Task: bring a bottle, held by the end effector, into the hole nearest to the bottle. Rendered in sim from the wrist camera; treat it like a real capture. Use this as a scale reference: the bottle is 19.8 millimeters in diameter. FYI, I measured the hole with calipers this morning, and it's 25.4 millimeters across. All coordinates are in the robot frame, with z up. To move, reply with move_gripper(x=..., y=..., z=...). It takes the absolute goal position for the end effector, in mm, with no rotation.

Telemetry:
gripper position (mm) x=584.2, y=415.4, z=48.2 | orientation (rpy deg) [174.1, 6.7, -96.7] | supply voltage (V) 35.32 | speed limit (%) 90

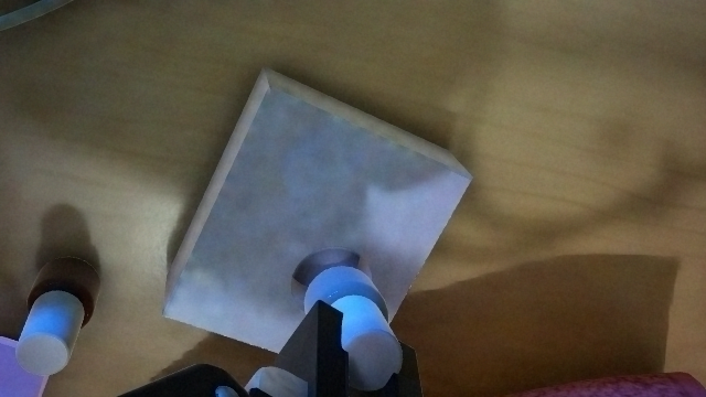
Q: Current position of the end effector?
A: x=584.2, y=415.4, z=48.2

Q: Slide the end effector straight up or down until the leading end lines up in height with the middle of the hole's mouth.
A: move_gripper(x=584.2, y=415.4, z=19.7)

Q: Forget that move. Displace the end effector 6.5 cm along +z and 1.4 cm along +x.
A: move_gripper(x=598.2, y=415.4, z=113.2)
